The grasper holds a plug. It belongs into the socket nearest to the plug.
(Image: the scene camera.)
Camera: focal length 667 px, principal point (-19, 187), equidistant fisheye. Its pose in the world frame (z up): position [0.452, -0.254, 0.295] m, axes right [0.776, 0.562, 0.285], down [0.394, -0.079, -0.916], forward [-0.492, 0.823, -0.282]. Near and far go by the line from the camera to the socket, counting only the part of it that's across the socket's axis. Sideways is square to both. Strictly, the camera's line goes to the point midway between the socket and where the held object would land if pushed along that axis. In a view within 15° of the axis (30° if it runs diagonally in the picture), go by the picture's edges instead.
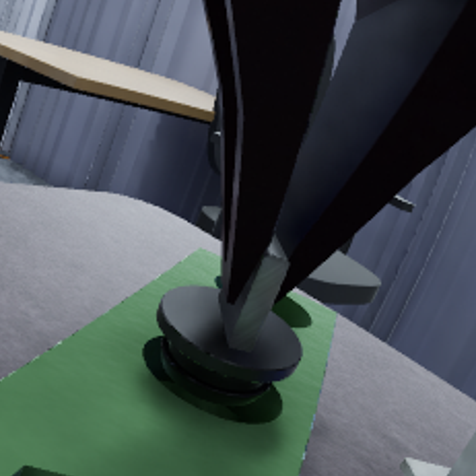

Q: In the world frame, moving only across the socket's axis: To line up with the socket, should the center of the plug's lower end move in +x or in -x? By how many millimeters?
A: +x, 1 mm

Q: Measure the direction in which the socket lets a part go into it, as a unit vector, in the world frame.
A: [0.00, 0.00, -1.00]

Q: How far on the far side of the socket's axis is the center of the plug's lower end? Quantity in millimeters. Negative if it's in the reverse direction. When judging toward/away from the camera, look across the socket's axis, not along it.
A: -2

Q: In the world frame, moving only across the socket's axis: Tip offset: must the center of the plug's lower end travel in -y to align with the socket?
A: no

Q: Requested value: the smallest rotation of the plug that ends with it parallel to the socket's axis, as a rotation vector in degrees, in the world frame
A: [-6, 1, 0]

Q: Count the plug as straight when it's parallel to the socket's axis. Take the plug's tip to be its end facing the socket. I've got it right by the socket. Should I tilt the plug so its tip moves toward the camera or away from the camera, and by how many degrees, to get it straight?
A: Tip toward the camera, 5°

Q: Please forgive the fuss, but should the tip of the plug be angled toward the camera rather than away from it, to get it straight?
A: Yes
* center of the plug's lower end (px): (210, 374)
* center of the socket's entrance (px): (214, 376)
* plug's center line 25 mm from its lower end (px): (258, 264)
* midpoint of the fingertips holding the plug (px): (243, 300)
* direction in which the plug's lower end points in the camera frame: [-0.21, 0.91, 0.35]
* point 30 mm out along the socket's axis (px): (276, 244)
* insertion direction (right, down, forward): [-0.29, 0.92, 0.28]
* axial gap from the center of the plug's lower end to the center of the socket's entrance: 1 mm
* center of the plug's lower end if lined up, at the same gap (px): (216, 371)
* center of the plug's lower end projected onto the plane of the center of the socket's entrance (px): (208, 379)
